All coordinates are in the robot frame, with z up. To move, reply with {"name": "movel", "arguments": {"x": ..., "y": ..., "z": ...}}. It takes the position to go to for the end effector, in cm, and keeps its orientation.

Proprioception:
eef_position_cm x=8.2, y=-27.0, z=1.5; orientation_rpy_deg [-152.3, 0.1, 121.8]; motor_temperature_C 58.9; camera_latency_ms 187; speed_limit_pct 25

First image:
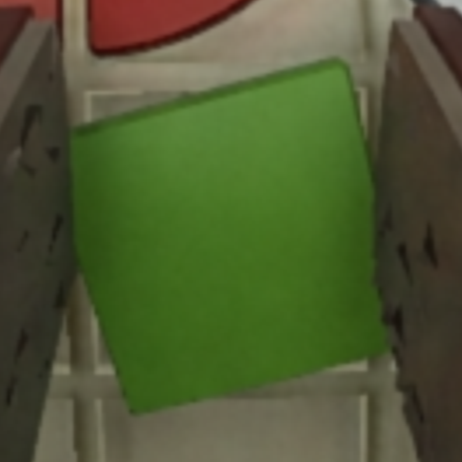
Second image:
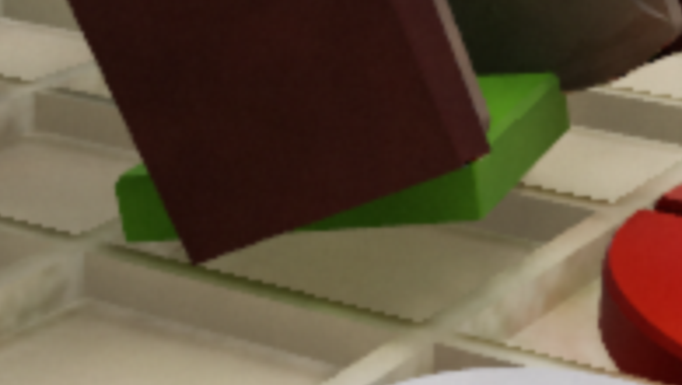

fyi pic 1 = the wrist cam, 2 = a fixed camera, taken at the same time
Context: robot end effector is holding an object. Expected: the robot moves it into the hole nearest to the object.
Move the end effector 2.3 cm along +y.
{"name": "movel", "arguments": {"x": 8.2, "y": -24.7, "z": 1.5}}
